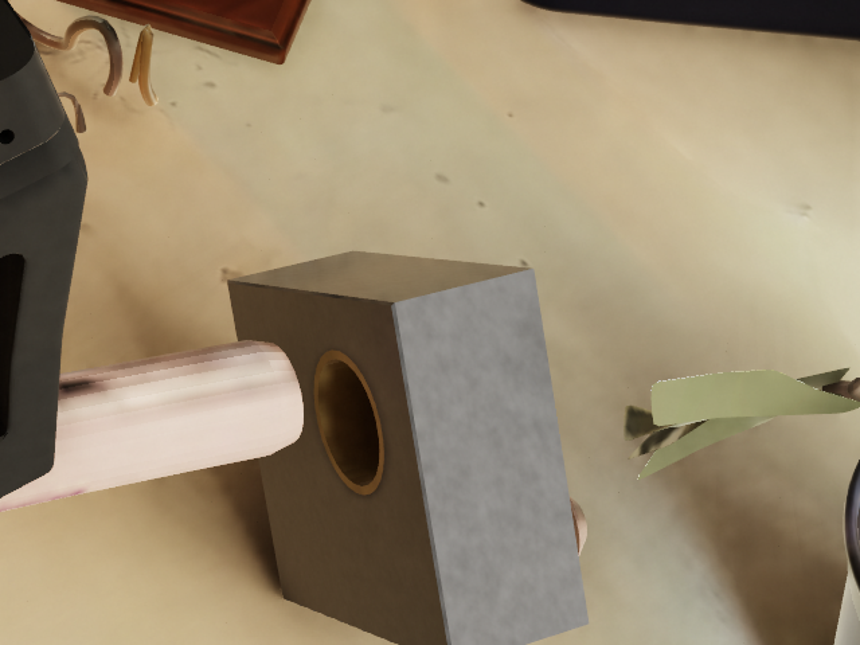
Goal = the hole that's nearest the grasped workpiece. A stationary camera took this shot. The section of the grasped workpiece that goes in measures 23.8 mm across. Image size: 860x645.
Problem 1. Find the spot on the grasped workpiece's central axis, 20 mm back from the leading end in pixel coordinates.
(189, 414)
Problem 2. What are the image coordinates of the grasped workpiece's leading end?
(280, 392)
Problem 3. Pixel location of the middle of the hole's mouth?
(348, 422)
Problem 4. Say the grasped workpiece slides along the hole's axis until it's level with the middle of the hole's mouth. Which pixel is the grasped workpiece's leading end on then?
(354, 373)
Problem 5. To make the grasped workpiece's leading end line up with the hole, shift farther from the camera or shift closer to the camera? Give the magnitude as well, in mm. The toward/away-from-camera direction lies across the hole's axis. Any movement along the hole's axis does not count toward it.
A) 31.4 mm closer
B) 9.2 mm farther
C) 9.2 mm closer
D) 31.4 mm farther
B
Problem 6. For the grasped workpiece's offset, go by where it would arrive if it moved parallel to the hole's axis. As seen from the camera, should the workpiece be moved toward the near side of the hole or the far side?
far
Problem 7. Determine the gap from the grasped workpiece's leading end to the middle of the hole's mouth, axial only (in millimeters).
17.0
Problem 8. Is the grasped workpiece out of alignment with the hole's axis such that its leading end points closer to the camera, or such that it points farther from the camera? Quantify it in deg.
0.5° farther
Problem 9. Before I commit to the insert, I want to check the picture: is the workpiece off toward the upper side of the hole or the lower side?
It's off toward the upper side in the picture.
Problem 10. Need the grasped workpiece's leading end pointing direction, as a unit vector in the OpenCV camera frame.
[0.86, -0.21, 0.46]
